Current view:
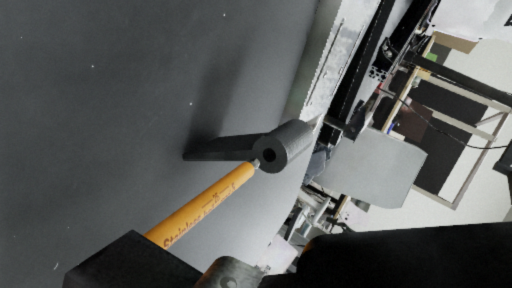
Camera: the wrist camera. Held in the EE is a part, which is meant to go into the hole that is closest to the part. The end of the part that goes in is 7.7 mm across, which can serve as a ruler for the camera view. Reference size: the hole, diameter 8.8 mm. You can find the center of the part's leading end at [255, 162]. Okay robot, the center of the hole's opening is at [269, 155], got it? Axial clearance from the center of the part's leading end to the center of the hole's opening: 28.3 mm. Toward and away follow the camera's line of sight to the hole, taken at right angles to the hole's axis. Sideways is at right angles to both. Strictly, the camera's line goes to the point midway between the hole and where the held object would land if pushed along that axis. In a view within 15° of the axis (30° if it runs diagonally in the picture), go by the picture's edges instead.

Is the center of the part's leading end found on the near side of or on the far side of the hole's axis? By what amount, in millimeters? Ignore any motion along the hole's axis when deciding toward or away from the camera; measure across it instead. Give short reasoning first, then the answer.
Leading end at [255, 162], hole at [269, 155]
Gap along the axis ≈ 28.3 mm
Pushed straight in, it lands at [278, 146]
Its miss has a component of 12.4 px to the near side
Scale that way ≈ 1.48 px/mm
Offset = 12.4 / 1.48 = 8.4 mm
=> near side, 8.4 mm
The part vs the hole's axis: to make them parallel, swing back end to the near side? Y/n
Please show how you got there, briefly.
If it were straight, the part would be seen about 34° from end-on
It's seen about 27° from end-on
Its back end leans 34 - 27 = 7° to the near side, so its leading end points to the far side
=> no
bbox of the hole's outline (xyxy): [262, 148, 275, 162]
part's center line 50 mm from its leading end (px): [209, 199]
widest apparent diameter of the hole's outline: 15 px
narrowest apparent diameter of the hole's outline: 13 px
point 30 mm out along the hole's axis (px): [244, 172]
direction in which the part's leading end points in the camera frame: [0.36, -0.24, 0.90]
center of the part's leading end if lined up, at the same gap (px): [246, 171]
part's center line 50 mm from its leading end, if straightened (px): [197, 203]
